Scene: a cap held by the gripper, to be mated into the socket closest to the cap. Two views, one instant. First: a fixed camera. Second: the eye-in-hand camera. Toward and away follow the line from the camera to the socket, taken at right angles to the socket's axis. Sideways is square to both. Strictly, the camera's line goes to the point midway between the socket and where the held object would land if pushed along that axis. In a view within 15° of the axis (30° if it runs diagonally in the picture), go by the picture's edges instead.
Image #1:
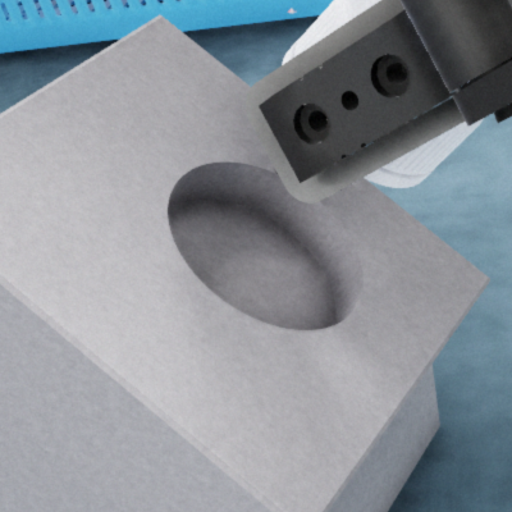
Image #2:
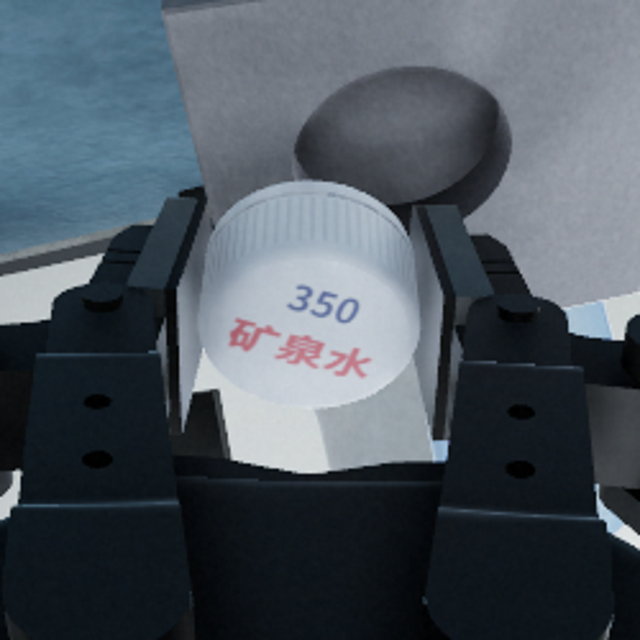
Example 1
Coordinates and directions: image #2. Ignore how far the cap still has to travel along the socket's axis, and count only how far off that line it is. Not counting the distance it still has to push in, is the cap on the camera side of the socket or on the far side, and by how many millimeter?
On the far side, 2 mm.
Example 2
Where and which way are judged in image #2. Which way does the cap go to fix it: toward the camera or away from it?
Toward the camera, 2 mm.
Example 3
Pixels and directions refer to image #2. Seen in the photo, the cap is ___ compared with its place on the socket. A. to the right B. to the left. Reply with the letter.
B
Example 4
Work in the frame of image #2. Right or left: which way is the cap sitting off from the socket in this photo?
left
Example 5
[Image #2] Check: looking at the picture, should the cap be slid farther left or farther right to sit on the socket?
Farther right
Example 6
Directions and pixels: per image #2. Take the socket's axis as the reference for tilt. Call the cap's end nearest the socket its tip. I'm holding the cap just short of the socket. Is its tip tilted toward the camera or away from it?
Away from the camera.
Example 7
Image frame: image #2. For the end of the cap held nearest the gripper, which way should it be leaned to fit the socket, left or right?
right
